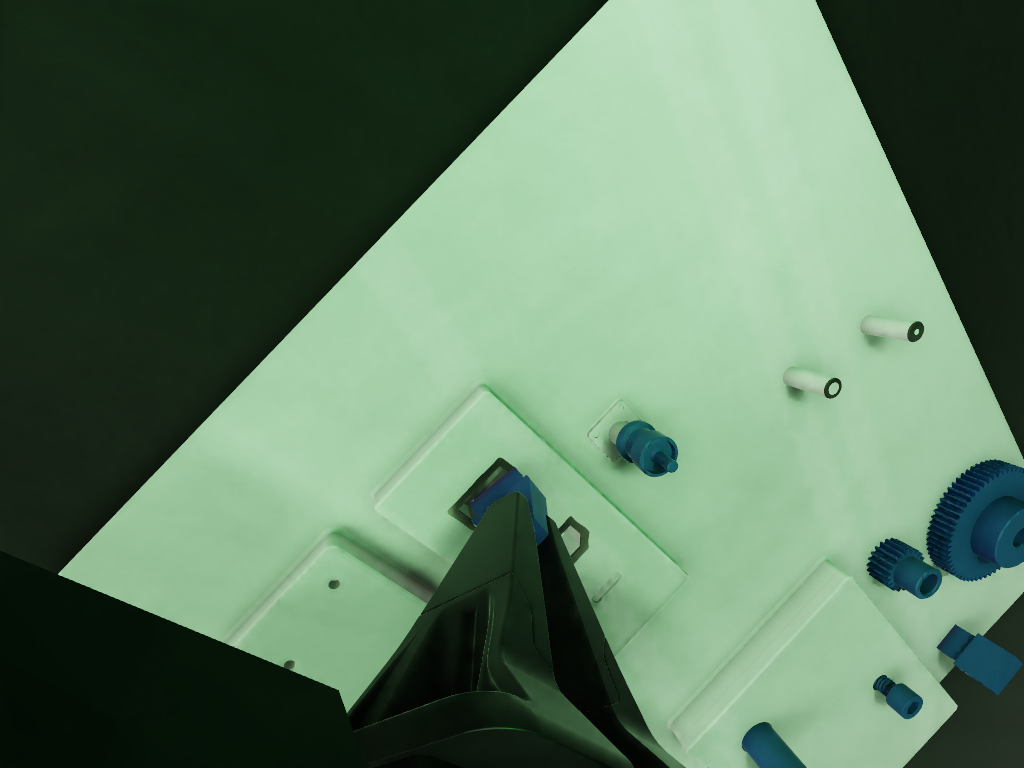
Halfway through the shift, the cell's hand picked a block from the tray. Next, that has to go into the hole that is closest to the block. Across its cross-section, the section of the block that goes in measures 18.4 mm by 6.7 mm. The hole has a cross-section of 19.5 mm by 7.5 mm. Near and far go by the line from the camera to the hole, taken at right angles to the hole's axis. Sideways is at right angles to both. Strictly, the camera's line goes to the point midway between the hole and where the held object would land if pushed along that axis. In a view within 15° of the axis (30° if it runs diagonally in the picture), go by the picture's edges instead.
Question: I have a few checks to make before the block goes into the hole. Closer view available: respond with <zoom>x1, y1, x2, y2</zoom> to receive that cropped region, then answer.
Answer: <zoom>440, 410, 550, 520</zoom>
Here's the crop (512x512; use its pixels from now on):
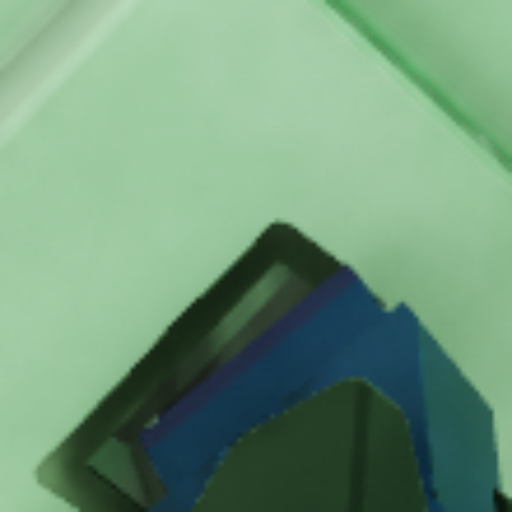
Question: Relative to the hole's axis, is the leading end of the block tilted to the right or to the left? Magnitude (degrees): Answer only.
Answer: 1 deg left
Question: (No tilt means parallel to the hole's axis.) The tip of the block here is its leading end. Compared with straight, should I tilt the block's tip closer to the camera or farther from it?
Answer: Farther from the camera.
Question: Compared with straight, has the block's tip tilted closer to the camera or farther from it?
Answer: Closer to the camera.
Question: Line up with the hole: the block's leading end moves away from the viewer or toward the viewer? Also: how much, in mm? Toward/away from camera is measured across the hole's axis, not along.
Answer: 0.1 mm away
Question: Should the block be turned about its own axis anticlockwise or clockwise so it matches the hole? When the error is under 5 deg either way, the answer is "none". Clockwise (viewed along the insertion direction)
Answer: anticlockwise
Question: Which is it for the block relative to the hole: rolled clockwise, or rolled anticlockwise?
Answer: clockwise
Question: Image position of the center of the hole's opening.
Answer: (218, 392)
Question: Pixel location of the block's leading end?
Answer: (269, 378)
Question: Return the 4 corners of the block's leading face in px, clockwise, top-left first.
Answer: (136, 435), (347, 260), (398, 322), (192, 494)
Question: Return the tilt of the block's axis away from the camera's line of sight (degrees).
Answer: 35
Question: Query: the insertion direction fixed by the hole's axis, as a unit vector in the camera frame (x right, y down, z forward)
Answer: [-0.28, -0.26, 0.92]
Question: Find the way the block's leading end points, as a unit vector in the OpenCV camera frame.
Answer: [-0.33, -0.30, 0.90]
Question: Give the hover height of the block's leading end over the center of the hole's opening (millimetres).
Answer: 1.8
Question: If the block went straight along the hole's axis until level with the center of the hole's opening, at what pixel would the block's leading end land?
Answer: (262, 366)
